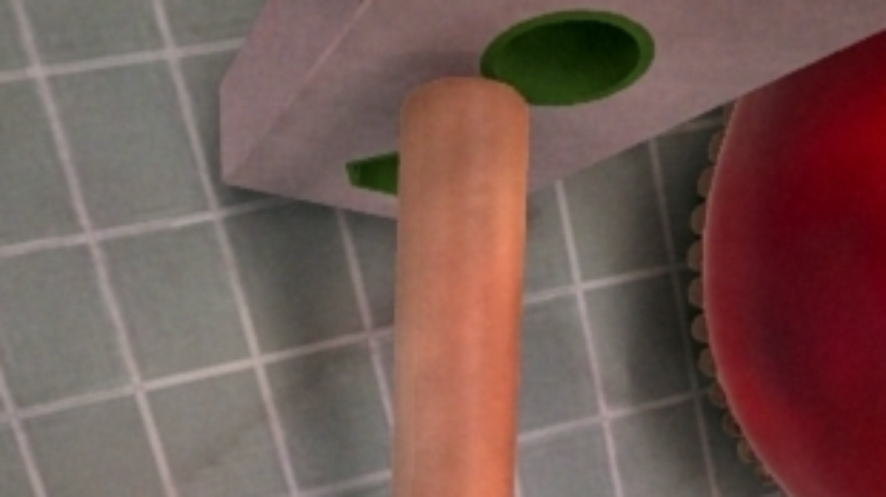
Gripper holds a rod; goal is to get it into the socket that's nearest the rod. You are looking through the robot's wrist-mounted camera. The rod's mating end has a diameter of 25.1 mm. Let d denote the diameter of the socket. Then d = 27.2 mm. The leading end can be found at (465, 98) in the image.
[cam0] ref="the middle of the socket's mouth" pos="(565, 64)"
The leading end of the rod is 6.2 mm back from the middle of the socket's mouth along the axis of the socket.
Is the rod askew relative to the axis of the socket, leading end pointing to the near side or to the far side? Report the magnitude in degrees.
near side, 5 degrees
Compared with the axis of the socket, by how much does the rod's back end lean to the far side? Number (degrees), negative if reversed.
+5
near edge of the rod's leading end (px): (460, 71)
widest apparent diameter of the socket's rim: 147 px
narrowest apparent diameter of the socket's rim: 79 px
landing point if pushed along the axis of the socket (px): (465, 64)
